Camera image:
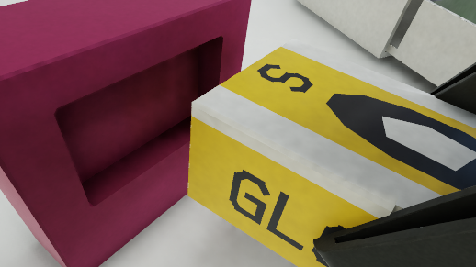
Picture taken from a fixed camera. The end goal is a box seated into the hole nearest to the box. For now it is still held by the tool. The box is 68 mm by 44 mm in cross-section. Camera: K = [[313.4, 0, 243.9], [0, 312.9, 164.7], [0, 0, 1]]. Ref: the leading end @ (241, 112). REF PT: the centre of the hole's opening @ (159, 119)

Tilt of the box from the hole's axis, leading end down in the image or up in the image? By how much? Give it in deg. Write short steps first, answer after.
Leading end at (241, 112)
50 mm back along its center line: (356, 171)
If it were straight, that would be at (351, 179)
The difference has a component of 9.8 px up in the image
At about 2.82 px/mm, that's 9.8 / 2.82 = 3.5 mm
Its back end leans asin(3.5 / 50) = 4° that way, so its leading end points down in the image
=> 4° down

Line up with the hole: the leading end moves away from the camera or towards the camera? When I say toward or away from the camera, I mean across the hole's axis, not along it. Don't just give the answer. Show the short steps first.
Leading end at (241, 112), hole at (159, 119)
Gap along the axis ≈ 22.2 mm
Pushed straight in, it lands at (201, 87)
Its miss has a component of 19.1 px away from the camera
Scale that way ≈ 1.43 px/mm
Offset = 19.1 / 1.43 = 13.4 mm
=> towards

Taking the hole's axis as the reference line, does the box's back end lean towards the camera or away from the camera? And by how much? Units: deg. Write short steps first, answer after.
If it were straight, the box would be seen about 66° from end-on
It's seen about 68° from end-on
Its back end leans 68 - 66 = 2° away from the camera, so its leading end points towards the camera
=> 2° away

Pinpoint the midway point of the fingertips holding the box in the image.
(363, 182)

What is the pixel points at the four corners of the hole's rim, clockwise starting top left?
(52, 110), (223, 34), (215, 123), (91, 208)

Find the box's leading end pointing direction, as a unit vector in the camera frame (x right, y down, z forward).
[-0.83, -0.47, 0.29]

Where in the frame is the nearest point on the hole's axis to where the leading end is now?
(201, 147)

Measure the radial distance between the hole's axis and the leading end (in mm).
24.2
